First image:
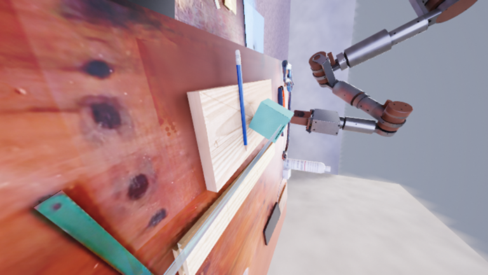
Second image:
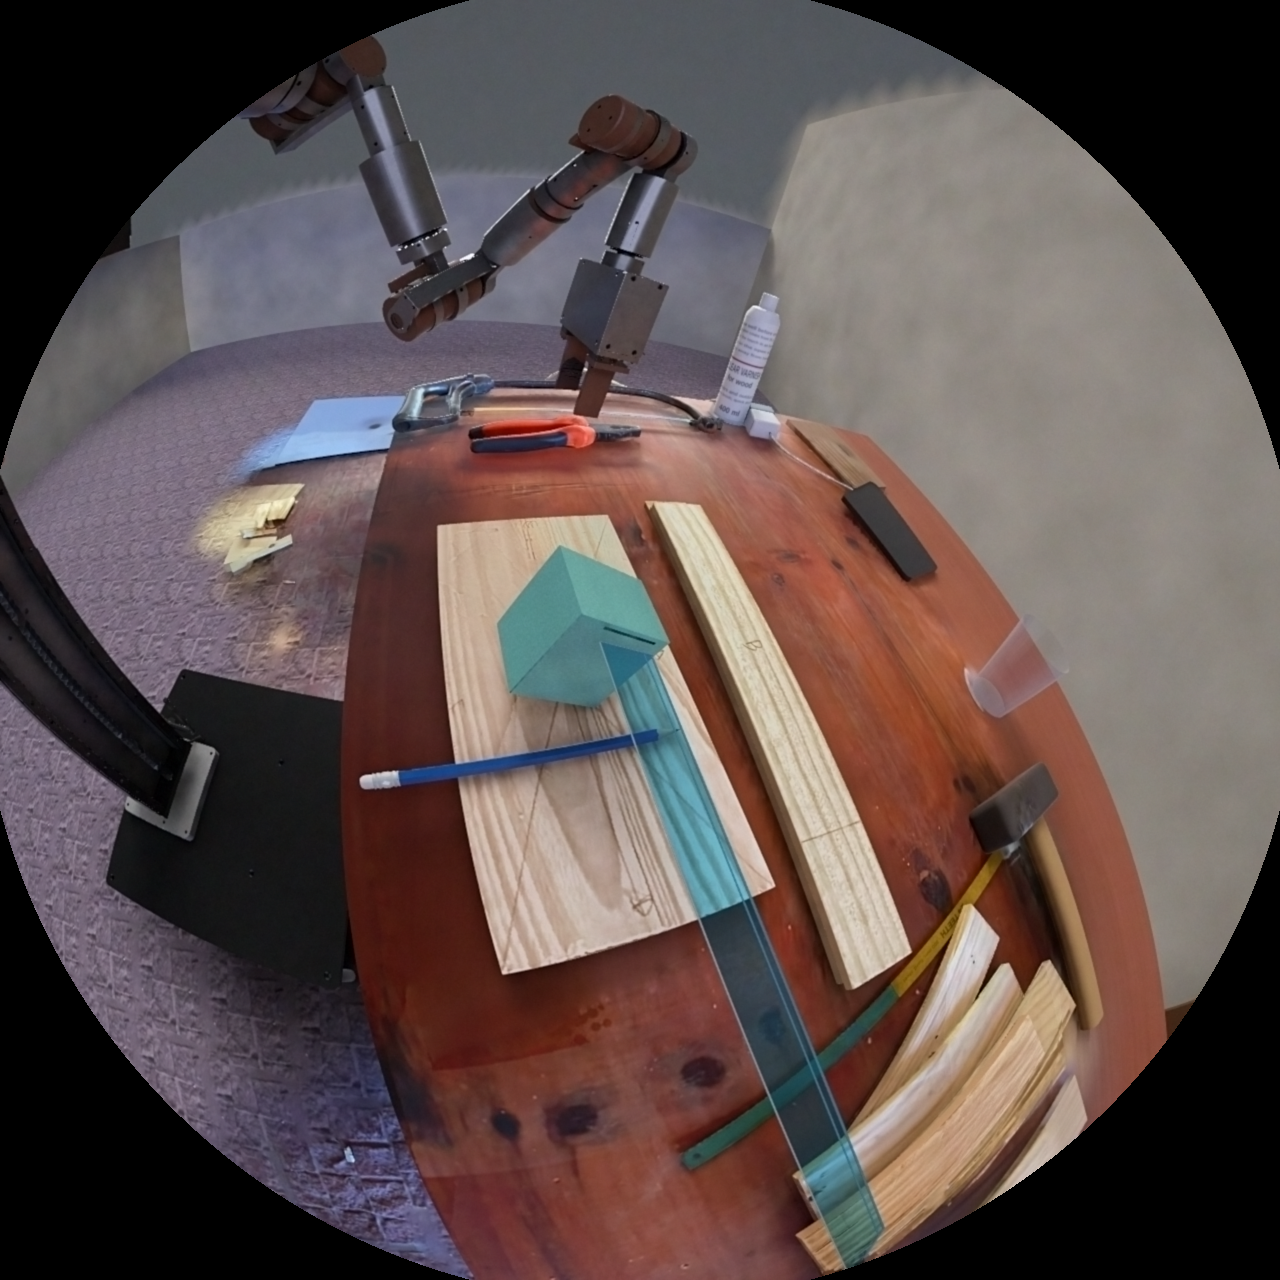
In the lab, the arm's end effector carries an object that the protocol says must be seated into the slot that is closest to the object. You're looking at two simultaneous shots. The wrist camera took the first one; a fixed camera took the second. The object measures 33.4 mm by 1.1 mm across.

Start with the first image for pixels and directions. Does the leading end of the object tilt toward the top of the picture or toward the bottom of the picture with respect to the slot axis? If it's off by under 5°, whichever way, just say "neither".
neither

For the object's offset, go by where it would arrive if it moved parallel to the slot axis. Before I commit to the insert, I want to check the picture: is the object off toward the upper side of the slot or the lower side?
It's off toward the upper side in the picture.

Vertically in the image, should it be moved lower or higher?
Lower

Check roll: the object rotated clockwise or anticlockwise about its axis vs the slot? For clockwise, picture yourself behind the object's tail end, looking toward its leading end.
anticlockwise

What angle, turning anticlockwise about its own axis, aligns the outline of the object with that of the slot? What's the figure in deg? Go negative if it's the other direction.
-2

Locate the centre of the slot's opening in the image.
(279, 132)

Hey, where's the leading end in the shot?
(277, 131)

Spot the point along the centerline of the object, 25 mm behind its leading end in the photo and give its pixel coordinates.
(273, 136)

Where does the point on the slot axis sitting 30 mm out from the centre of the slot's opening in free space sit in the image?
(275, 138)

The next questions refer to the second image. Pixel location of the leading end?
(626, 648)

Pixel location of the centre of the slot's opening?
(631, 636)

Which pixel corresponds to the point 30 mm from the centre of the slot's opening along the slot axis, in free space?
(652, 689)

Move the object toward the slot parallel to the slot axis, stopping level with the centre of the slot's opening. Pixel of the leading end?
(624, 641)

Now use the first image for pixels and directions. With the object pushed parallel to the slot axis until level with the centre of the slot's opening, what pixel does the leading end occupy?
(277, 131)

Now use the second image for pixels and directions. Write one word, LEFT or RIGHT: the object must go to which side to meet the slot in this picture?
RIGHT

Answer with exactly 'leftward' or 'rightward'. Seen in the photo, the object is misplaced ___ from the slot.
leftward
